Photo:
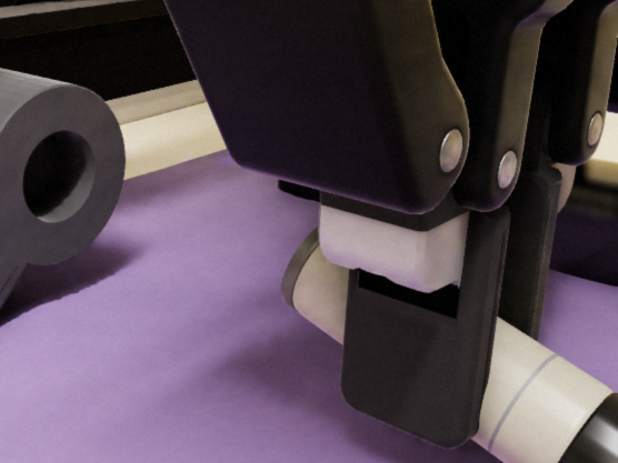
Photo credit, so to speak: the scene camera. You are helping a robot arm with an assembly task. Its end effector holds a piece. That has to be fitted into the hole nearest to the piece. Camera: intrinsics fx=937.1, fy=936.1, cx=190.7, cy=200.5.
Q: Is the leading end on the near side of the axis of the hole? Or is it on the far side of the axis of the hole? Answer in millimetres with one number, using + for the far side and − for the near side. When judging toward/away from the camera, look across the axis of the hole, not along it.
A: +5.4
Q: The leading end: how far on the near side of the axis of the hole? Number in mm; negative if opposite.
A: -5.4
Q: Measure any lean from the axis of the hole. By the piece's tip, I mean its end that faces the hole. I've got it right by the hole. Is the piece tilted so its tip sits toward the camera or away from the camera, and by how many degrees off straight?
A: Tip toward the camera, 6°
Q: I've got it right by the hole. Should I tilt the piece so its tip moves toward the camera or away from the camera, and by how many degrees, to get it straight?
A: Tip away from the camera, 6°
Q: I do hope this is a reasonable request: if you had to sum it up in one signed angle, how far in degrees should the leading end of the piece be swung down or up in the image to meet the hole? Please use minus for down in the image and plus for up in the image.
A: -15°
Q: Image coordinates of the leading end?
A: [314, 260]
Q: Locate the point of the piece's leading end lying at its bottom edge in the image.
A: [287, 304]
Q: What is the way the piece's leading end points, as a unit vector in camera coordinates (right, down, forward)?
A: [-0.69, -0.49, 0.53]
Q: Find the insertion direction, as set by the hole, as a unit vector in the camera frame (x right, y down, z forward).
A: [-0.74, -0.23, 0.63]
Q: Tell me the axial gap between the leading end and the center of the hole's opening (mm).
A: 62.3 mm
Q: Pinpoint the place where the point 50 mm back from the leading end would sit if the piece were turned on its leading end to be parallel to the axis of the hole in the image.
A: [605, 354]
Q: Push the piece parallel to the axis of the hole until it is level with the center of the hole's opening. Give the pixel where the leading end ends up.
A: [76, 184]
